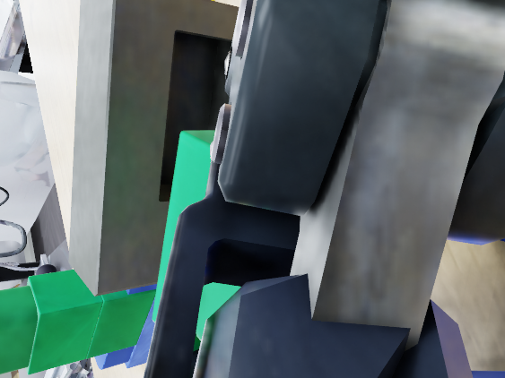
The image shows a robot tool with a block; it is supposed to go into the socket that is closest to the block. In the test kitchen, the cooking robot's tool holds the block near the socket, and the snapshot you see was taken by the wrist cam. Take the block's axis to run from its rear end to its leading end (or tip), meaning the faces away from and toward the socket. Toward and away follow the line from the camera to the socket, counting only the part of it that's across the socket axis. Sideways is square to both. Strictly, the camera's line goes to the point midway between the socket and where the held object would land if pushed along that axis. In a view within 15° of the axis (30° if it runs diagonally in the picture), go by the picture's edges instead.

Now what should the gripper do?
Tilt the block's rear end 8° nearer to the camera, pivoting on its leading end. Move the block 32.1 mm toward the top of the picture and 5.4 mm further from the camera. Then push it straight in.
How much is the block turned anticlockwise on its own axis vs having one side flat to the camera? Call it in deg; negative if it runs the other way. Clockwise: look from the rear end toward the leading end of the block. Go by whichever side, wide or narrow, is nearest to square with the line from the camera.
34
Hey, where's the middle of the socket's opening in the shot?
(203, 121)
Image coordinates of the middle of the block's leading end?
(205, 224)
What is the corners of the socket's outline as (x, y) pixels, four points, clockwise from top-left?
(174, 29), (247, 42), (226, 196), (158, 202)
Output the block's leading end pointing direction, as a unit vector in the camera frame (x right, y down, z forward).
[-0.69, -0.36, 0.63]
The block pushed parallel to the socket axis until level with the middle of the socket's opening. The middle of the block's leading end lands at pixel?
(154, 190)
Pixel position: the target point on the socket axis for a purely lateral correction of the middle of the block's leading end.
(261, 142)
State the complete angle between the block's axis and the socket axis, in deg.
8
